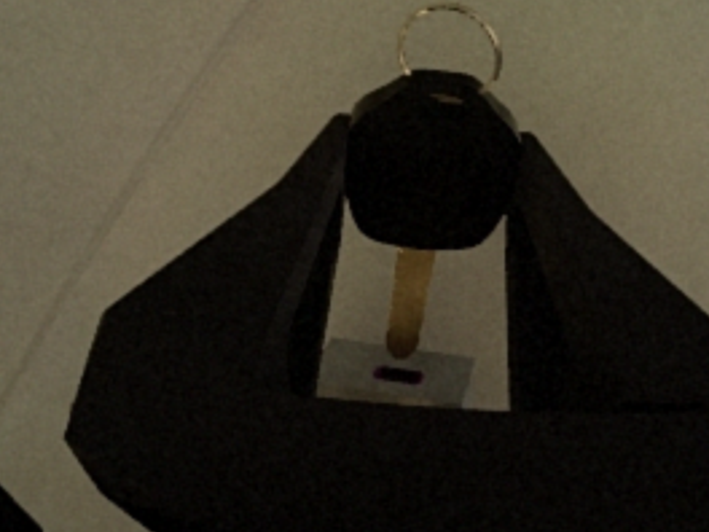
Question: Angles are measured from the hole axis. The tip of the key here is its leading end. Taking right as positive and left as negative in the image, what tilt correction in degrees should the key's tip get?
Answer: 7°
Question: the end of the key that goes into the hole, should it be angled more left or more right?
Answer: right
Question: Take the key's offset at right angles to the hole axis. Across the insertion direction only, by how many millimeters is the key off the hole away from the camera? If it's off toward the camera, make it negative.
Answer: +2.3 mm
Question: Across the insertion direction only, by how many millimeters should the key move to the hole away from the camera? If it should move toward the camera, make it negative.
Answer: -2.3 mm
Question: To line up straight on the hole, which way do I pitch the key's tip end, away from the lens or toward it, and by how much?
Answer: Toward the lens, 12°
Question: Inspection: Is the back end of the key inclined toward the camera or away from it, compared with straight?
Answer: The back end is inclined 12° toward the camera.
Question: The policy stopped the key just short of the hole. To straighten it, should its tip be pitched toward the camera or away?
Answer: Its tip should be pitched toward the camera.
